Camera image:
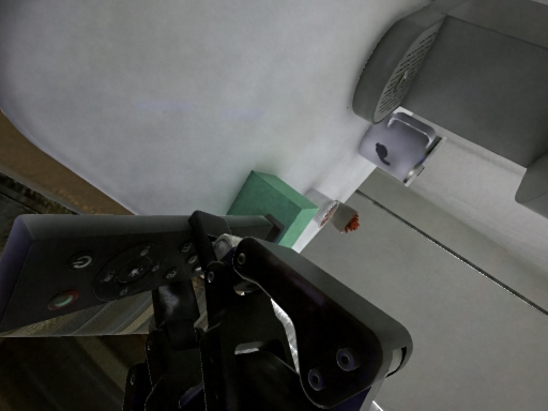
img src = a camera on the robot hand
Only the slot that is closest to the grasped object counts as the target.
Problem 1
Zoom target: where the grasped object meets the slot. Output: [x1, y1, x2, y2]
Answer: [80, 130, 320, 370]
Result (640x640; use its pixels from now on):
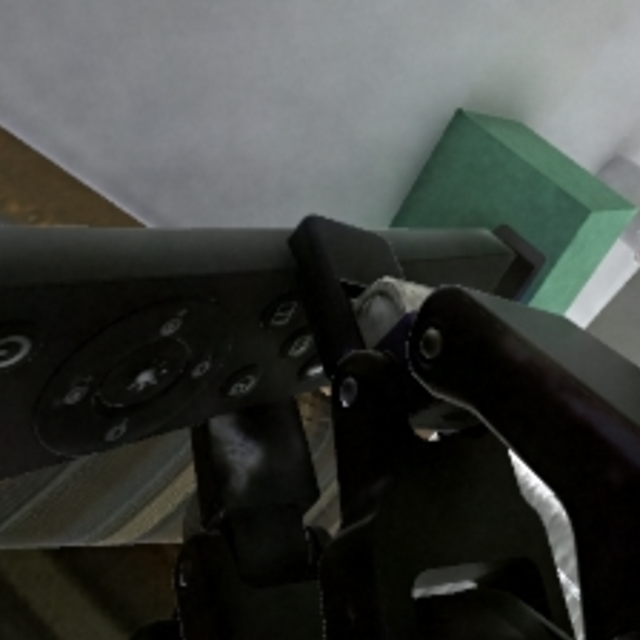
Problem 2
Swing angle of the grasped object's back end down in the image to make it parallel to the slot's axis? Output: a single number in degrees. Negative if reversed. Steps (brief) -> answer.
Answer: Leading end at (469, 287)
50 mm back along its center line: (366, 301)
If it were straight, that would be at (367, 312)
The difference has a component of 10.1 px up in the image
At about 3.96 px/mm, that's 10.1 / 3.96 = 2.6 mm
Its back end leans asin(2.6 / 50) = 3° that way, so its leading end points down in the image
Answer: 3
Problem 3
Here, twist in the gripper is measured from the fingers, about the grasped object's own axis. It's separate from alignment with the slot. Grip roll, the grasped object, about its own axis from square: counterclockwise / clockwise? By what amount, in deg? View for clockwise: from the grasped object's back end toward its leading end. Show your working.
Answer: Across its leading end, its midline runs from (453, 272) to (486, 302)
Square in the fingers, that would run from (455, 269) to (483, 305)
So it's rolled about 9° counterclockwise
Answer: 9 deg counterclockwise
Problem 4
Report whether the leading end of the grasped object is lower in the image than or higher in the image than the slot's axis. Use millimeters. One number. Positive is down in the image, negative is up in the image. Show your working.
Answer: Leading end at (469, 287), slot at (482, 299)
Gap along the axis ≈ 2.0 mm
Pushed straight in, it lands at (472, 286)
Its miss has a component of 14.9 px up in the image
Scale that way ≈ 3.12 px/mm
Offset = 14.9 / 3.12 = 4.8 mm
Answer: -4.8
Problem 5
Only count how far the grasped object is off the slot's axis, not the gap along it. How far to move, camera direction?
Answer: 2.3 mm toward the camera.
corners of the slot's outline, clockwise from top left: (495, 232), (535, 266), (469, 364), (433, 329)
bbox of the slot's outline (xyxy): [433, 232, 535, 364]
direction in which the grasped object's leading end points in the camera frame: [0.46, 0.04, 0.89]
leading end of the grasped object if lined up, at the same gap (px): (479, 300)
